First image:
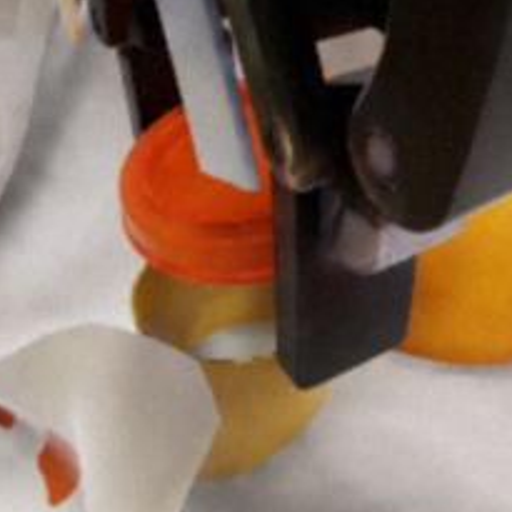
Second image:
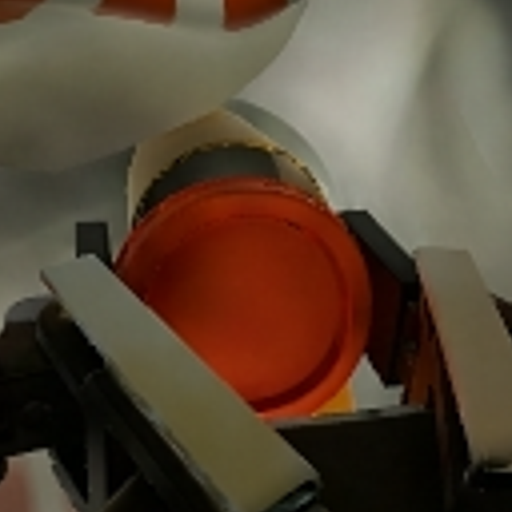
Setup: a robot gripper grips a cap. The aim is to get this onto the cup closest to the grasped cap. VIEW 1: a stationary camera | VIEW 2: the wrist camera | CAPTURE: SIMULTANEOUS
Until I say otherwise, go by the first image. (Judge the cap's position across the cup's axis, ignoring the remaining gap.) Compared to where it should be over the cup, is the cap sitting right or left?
right
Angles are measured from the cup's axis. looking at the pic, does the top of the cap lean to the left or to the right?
left
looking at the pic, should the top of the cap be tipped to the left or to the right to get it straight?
right
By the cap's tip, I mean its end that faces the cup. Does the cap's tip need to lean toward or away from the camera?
It needs to lean toward the camera.
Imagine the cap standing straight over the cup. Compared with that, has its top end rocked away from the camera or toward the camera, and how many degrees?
Toward the camera, 5 degrees.
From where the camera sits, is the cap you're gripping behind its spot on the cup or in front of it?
In front
